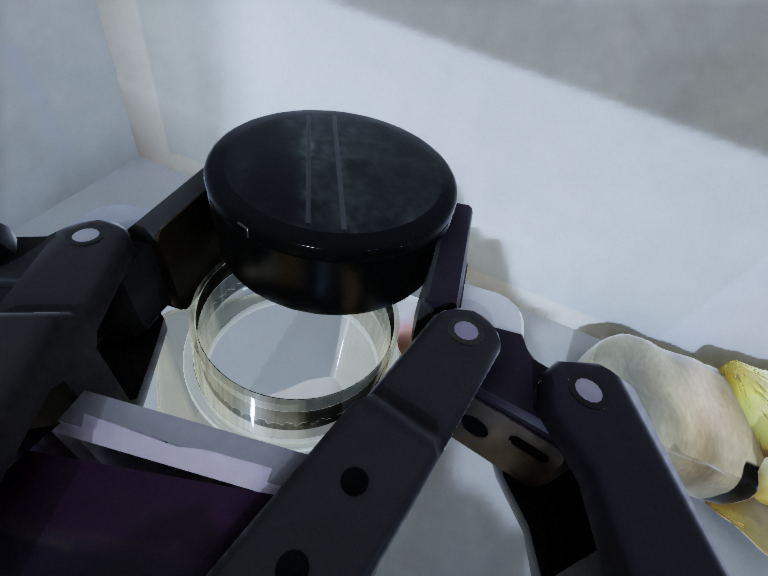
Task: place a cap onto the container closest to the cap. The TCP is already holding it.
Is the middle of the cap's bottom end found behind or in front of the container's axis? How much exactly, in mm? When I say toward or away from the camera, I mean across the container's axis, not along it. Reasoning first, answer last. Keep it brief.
Lower end at (333, 232), container at (301, 308)
Gap along the axis ≈ 8.9 mm
Pushed straight on, it lands at (329, 256)
Its miss has a component of 54.8 px away from the viewer
Scale that way ≈ 2.92 px/mm
Offset = 54.8 / 2.92 = 18.8 mm
Answer: Behind, 18.8 mm
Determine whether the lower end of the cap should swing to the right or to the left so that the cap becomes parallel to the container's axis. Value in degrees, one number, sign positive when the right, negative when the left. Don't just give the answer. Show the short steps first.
Lower end at (333, 232)
10 mm back along its center line: (335, 199)
If it were straight, that would be at (338, 200)
The difference has a component of 2.8 px to the left
At about 4.27 px/mm, that's 2.8 / 4.27 = 0.7 mm
Its back end leans asin(0.7 / 10) = 4° that way, so its lower end points to the right
Answer: -4
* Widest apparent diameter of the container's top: 212 px
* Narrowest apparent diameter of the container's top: 166 px
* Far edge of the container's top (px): (311, 239)
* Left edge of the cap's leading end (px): (222, 221)
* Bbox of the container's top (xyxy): [189, 238, 400, 405]
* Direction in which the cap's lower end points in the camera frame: [-0.15, 0.66, 0.73]
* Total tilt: 4 degrees
